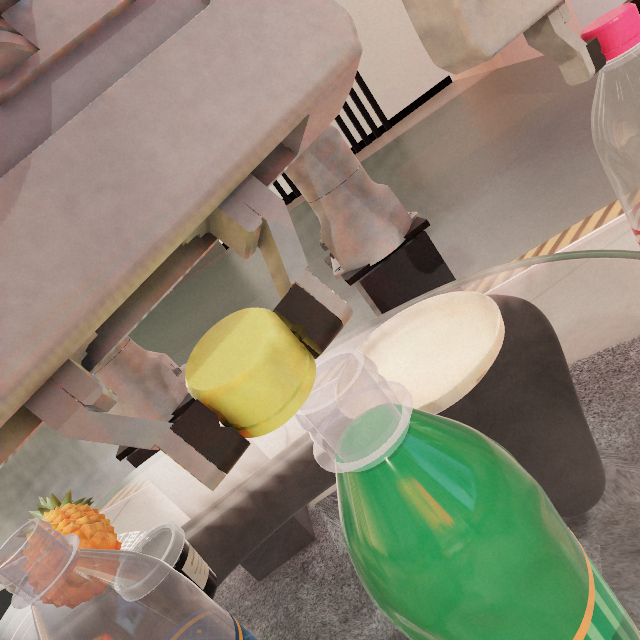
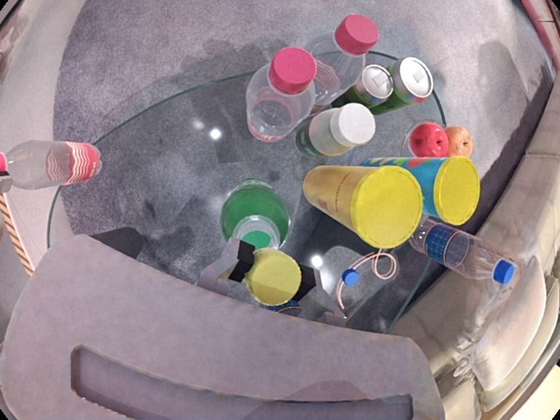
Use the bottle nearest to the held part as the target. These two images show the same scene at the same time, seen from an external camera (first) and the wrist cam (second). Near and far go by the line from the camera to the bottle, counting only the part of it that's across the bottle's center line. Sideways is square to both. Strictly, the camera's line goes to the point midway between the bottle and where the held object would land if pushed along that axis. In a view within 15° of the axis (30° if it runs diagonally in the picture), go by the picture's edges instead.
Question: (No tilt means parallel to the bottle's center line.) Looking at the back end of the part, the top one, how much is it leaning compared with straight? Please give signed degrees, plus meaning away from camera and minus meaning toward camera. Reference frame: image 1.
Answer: -15°
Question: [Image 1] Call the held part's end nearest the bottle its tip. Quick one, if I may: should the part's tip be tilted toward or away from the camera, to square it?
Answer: Toward
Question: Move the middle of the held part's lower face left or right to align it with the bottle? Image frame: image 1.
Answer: right
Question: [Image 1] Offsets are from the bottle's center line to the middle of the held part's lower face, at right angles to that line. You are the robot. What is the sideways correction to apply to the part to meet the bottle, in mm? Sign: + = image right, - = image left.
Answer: +13.6 mm
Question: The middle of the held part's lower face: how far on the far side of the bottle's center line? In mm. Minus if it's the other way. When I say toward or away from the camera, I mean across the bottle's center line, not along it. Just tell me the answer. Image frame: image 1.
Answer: +7.1
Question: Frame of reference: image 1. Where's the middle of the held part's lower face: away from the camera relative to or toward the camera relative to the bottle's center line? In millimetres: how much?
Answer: away, 7.1 mm
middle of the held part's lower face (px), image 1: [268, 389]
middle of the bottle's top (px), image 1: [325, 380]
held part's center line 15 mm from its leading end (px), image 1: [237, 356]
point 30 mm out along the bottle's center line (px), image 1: [258, 298]
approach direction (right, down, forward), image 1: [0.58, 0.74, 0.34]
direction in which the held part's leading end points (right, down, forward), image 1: [0.50, 0.65, 0.58]
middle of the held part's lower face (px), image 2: [267, 272]
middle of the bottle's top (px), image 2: [257, 247]
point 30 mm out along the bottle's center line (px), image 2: [258, 267]
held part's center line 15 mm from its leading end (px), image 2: [274, 279]
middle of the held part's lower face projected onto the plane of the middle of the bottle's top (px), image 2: [266, 268]
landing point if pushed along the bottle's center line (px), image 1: [281, 404]
